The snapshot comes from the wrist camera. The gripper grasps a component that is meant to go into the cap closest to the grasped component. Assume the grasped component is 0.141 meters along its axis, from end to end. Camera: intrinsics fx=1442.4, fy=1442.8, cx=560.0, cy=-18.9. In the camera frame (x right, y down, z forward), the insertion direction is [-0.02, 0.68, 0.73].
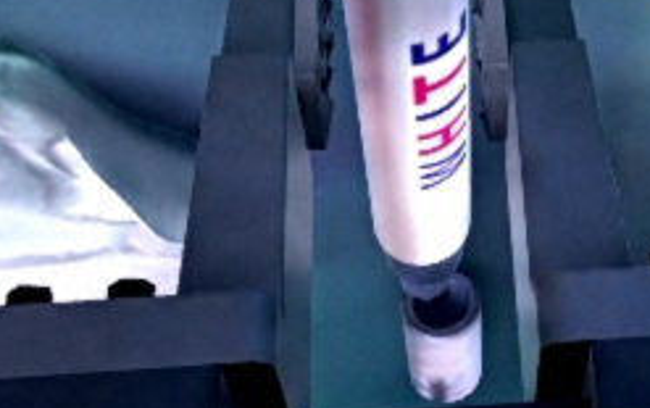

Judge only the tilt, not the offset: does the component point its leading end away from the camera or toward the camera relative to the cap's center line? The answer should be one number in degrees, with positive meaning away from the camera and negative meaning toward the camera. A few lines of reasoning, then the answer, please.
Leading end at (427, 297)
50 mm back along its center line: (419, 180)
If it were straight, that would be at (414, 138)
The difference has a component of 39.7 px toward the camera
At about 5.04 px/mm, that's 39.7 / 5.04 = 7.9 mm
Its back end leans asin(7.9 / 50) = 9° that way, so its leading end points away from the camera
=> 9

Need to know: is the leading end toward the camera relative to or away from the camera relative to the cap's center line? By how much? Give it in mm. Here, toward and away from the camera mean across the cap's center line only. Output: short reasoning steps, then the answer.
Leading end at (427, 297), cap at (441, 302)
Gap along the axis ≈ 6.8 mm
Pushed straight in, it lands at (429, 315)
Its miss has a component of 11.3 px toward the camera
Scale that way ≈ 4.59 px/mm
Offset = 11.3 / 4.59 = 2.5 mm
=> toward, 2.5 mm

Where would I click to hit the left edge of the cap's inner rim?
(411, 305)

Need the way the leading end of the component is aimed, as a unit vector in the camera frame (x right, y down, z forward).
[-0.05, 0.56, 0.83]

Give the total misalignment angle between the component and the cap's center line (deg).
9°
